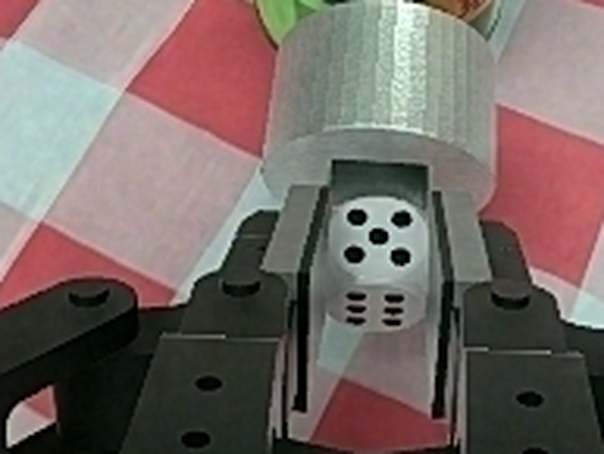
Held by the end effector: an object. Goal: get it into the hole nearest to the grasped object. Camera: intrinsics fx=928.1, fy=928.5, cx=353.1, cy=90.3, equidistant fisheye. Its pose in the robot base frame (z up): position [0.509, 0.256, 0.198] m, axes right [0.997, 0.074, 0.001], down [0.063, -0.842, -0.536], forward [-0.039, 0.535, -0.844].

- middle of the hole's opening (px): [377, 186]
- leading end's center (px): [379, 222]
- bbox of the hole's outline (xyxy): [323, 157, 434, 211]
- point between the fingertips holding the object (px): [377, 258]
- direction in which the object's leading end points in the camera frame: [0.06, -0.74, 0.67]
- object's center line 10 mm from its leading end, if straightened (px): [375, 275]

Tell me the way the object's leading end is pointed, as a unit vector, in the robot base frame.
[-0.01, 0.98, -0.17]

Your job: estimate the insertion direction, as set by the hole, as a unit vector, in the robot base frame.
[0.00, 1.00, 0.00]

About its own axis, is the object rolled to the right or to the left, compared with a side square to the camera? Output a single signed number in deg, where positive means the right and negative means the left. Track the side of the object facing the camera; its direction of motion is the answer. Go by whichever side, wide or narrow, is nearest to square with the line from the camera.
0

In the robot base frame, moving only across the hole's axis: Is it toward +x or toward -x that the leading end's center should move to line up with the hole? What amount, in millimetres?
-x, 0.7 mm

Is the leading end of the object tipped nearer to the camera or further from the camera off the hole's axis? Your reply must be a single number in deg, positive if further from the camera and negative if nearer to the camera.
10

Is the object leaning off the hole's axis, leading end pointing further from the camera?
yes

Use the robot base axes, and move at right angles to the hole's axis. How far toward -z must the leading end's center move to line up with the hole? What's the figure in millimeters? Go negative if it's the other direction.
1.7

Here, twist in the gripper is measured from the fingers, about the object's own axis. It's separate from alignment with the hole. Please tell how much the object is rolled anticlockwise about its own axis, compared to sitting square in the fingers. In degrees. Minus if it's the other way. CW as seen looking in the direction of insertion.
0

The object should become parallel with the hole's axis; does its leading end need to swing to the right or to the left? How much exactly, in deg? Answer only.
right, 1 degree

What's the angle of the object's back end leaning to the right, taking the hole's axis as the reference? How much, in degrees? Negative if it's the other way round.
1
